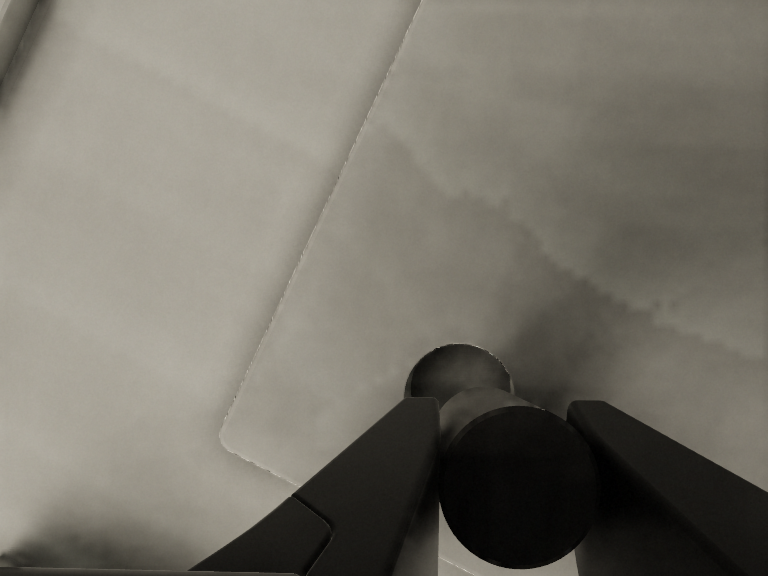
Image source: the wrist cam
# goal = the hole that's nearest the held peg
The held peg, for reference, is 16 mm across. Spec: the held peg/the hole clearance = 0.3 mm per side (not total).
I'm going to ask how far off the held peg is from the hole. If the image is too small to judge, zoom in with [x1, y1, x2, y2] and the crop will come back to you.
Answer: [350, 276, 650, 576]
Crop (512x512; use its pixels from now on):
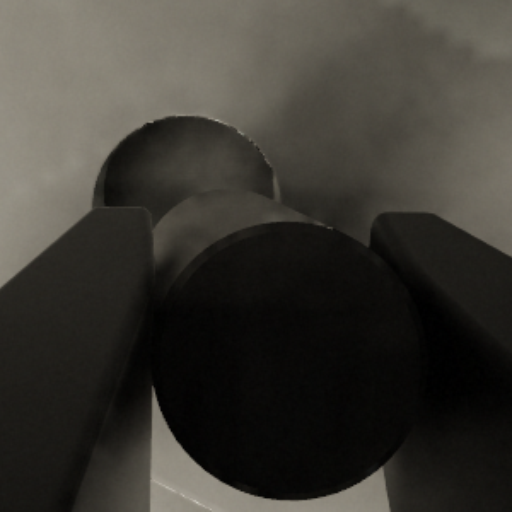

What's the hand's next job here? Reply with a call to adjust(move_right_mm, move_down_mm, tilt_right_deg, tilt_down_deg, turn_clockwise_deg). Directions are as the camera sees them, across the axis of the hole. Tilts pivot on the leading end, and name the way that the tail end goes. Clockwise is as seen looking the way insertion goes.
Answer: adjust(-3.8, -6.0, -3, 4, 0)

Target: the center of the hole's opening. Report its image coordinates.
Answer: (186, 209)

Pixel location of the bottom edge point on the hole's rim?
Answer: (186, 303)

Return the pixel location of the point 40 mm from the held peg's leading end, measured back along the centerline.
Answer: (274, 339)

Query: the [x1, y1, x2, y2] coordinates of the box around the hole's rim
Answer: [93, 116, 280, 302]

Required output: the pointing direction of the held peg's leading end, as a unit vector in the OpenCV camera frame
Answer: [0.04, 0.07, 1.00]

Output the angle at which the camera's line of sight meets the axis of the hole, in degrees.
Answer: 7°

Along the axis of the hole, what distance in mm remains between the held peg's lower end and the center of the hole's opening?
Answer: Unclear from nearly end-on: roughly 0 to 10 mm. A side view would help.

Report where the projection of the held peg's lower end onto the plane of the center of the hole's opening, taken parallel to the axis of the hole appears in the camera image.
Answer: (228, 276)
